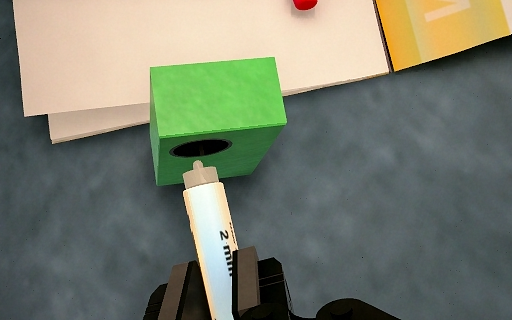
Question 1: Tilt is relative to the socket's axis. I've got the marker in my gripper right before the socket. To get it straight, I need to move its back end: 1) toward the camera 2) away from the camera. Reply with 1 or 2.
1
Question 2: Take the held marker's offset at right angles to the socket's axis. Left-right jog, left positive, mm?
-2 mm
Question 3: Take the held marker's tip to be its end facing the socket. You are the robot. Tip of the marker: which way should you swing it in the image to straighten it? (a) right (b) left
a
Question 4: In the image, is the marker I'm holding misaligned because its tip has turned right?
No
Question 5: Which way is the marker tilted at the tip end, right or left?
Left
